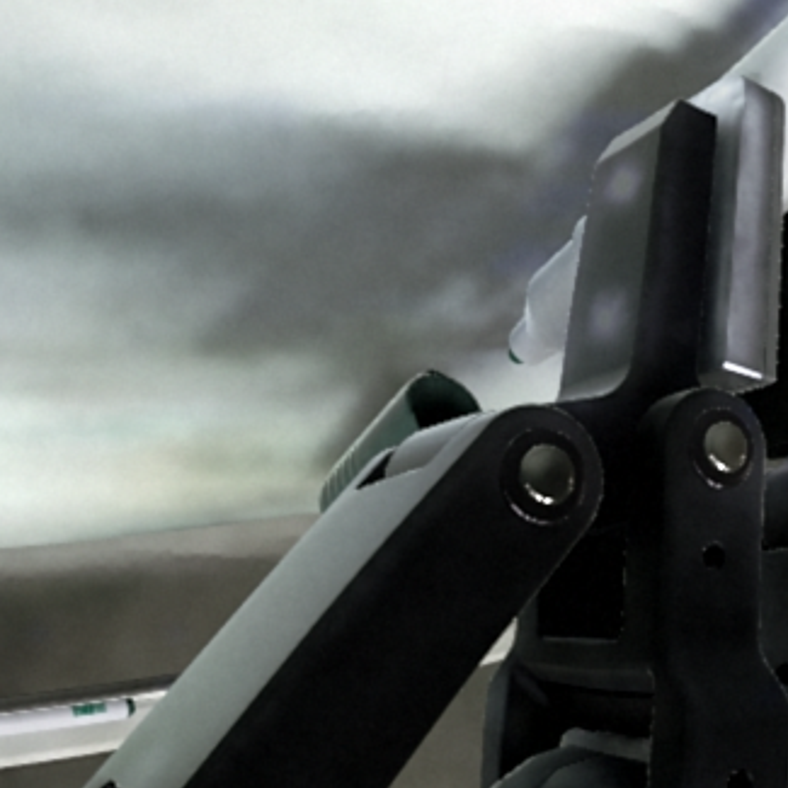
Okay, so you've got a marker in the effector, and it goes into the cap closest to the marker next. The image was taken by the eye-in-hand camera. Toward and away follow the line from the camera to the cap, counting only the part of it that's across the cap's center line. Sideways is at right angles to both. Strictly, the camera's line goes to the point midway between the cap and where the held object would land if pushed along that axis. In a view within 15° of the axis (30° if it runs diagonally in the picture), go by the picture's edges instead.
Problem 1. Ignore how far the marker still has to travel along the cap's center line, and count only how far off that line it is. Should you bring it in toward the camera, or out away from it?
Out away from it
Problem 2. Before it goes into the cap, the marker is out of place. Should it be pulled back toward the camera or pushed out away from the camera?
Pushed out
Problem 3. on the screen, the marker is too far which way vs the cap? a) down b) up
a
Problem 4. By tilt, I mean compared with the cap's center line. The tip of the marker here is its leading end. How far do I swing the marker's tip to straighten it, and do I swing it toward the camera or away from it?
5.9°, toward the camera
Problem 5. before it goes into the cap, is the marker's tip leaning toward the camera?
no
